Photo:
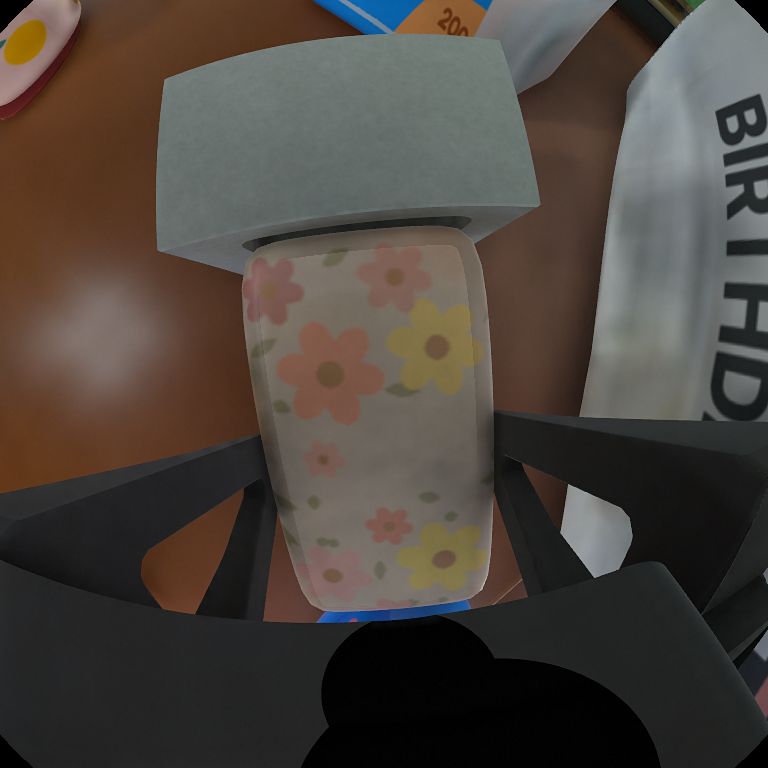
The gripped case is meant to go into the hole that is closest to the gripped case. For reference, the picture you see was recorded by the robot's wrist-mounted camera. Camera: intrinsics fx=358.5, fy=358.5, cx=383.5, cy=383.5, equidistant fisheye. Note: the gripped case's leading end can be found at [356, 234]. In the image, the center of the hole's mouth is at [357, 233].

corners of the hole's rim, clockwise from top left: [234, 243], [478, 215], [456, 233], [259, 255]
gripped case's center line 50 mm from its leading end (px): [377, 431]
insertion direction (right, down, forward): [-0.11, -0.97, -0.20]
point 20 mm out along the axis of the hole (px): [365, 307]
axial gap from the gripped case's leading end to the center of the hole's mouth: 1.6 mm
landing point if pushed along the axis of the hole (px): [355, 227]
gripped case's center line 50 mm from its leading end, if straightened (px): [379, 430]

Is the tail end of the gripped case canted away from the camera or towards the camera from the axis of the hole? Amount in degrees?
towards, 0.7 deg

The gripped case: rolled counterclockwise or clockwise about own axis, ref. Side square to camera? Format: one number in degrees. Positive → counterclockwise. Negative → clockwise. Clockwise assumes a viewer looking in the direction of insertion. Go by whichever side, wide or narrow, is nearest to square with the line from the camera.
+1.9

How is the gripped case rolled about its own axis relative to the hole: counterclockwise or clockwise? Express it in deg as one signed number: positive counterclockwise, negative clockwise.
+2.0

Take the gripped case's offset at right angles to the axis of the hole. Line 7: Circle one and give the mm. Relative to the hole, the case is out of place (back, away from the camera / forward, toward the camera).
Forward, toward the camera, 6.0 mm

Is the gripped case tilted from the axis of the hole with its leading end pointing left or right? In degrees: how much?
right, 0.6 deg

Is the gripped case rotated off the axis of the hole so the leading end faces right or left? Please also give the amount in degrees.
right, 0.6 deg
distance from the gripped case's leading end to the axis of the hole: 6.0 mm
